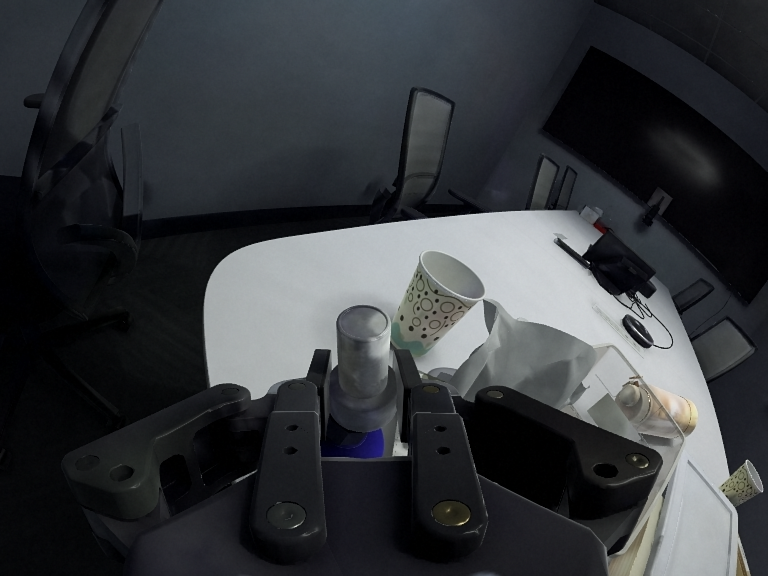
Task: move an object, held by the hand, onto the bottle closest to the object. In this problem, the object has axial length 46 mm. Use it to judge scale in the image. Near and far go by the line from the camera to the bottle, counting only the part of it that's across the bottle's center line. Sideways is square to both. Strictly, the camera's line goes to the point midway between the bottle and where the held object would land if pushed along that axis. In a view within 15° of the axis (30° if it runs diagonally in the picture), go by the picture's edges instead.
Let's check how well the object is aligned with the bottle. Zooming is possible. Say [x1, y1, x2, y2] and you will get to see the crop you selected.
[300, 290, 510, 500]
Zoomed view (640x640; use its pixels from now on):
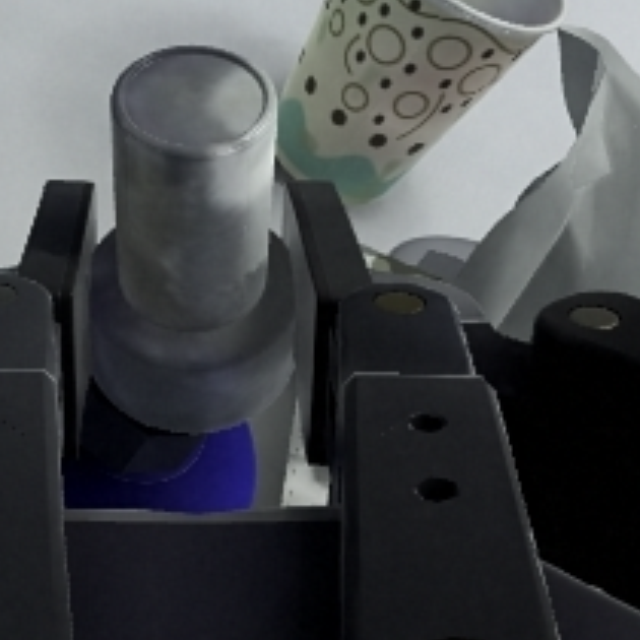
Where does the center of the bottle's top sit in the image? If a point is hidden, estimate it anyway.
[159, 367]
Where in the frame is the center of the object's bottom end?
[191, 346]
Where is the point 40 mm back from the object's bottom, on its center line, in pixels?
[193, 136]
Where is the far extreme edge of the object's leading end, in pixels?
[235, 274]
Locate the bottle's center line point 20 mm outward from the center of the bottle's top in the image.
[216, 287]
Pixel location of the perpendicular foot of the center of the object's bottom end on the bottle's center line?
[175, 345]
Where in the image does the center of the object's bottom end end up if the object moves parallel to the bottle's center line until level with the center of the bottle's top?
[175, 368]
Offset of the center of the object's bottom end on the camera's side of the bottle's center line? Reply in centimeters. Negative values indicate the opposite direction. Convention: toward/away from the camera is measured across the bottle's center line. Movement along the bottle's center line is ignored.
-0.16
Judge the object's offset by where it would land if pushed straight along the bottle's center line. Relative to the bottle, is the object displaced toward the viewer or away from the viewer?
Away from the viewer
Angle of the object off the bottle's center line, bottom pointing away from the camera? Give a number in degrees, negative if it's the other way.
10.6
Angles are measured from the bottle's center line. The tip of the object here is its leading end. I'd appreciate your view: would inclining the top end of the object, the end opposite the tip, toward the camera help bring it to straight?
No
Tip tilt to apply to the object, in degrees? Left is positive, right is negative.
+19.8°
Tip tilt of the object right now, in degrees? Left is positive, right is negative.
-19.8°
